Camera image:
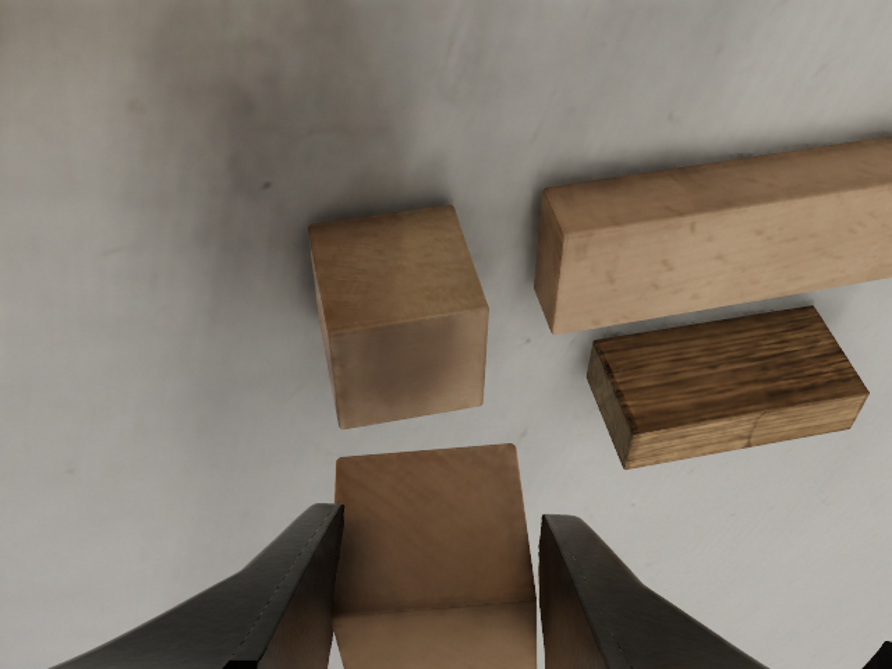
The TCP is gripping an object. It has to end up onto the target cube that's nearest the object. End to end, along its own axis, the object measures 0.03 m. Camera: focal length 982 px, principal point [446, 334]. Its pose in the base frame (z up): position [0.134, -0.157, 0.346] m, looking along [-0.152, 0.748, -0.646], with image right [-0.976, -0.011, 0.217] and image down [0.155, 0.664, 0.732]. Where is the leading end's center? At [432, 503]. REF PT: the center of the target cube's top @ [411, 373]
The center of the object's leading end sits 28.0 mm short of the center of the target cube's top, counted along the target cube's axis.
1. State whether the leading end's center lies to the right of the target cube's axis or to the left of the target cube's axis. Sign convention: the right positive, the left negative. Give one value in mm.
-2.1
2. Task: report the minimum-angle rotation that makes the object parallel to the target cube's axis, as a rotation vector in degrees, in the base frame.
[-6, -10, 0]
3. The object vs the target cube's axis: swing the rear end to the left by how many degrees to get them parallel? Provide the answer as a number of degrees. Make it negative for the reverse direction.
-9
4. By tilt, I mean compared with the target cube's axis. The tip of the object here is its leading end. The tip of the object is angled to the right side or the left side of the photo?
It is angled to the right side.
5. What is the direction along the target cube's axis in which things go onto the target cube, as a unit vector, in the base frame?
[0.00, 0.00, -1.00]
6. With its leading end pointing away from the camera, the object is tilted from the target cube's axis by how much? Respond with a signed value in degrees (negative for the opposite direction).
+7
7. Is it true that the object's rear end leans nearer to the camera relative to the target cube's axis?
yes
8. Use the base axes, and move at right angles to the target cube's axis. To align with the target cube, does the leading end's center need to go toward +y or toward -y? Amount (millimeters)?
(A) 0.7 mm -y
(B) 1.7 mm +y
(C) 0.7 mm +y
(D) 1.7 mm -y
D
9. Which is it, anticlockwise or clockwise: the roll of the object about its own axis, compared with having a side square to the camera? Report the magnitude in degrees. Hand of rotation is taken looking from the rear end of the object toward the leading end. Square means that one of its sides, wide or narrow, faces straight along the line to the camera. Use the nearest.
3° anticlockwise
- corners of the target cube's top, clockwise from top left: [326, 334], [491, 308], [484, 408], [338, 433]
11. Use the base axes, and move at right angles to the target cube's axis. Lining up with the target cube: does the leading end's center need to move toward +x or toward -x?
-x
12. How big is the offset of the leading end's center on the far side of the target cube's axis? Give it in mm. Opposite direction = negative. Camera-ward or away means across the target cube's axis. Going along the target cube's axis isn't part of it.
+1.4
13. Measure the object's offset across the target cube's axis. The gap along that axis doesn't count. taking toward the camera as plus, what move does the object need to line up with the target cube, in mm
+1.4 mm
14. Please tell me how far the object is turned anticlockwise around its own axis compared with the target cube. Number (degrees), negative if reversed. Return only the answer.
+4
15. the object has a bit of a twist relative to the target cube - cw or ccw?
ccw
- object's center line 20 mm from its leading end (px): [437, 603]
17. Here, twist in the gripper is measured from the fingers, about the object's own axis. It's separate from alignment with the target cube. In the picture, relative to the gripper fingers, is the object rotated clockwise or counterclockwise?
It's rotated counterclockwise.
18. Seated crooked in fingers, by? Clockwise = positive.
-5°
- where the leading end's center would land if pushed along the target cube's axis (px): [402, 380]
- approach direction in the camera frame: [-0.22, -0.73, 0.65]
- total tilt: 11°
